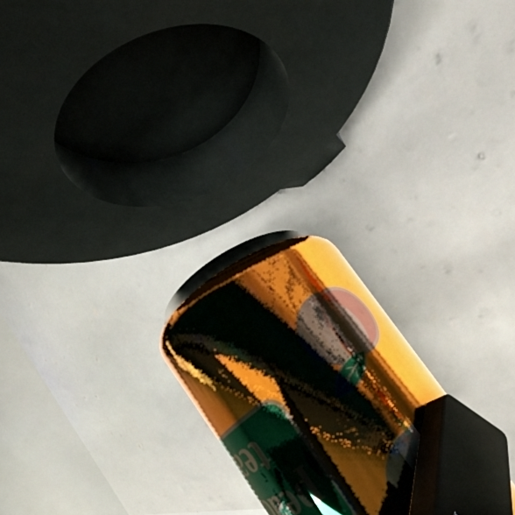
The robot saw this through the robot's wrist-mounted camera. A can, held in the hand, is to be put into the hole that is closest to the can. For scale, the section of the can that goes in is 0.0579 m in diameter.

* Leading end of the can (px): [243, 284]
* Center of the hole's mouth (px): [190, 137]
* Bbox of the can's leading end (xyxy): [161, 227, 311, 333]
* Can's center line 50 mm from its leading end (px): [341, 421]
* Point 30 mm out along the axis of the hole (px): [254, 239]
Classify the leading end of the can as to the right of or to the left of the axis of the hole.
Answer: Left
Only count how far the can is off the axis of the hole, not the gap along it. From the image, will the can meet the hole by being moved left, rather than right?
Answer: No
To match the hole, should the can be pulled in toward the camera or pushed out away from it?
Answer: Pulled in
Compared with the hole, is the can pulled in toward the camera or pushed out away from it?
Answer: Pushed out
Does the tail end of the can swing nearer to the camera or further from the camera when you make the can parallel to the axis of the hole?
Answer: Further
